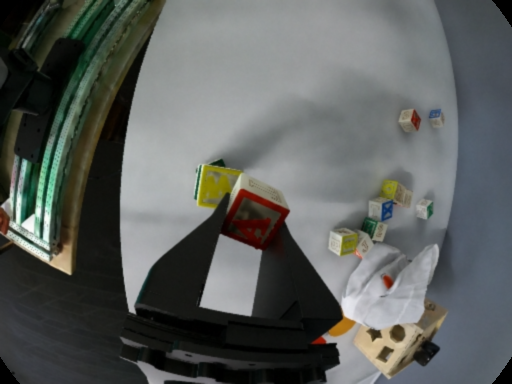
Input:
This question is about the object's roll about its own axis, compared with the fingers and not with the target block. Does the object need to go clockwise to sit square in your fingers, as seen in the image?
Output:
No
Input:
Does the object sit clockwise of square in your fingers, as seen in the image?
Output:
Yes
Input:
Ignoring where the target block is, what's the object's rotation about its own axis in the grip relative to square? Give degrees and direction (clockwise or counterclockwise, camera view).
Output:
9° clockwise
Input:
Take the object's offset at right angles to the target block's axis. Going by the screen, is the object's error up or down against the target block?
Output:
The error is down on the screen.
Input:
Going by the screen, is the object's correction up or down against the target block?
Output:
The correction is up on the screen.
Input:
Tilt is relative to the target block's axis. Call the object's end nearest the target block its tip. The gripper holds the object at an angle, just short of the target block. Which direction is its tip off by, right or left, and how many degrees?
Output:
Right, 13 degrees
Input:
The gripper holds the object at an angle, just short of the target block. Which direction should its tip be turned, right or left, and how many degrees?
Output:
Left, 13 degrees
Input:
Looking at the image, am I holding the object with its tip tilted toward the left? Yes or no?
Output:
No
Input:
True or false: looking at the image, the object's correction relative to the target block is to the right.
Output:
False
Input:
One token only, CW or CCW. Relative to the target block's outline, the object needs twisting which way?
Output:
CCW
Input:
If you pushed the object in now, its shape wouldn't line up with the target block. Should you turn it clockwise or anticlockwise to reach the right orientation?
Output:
Turn it anticlockwise.
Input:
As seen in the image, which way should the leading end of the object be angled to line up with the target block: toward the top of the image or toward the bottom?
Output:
bottom
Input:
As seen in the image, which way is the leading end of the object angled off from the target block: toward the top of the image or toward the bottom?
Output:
top
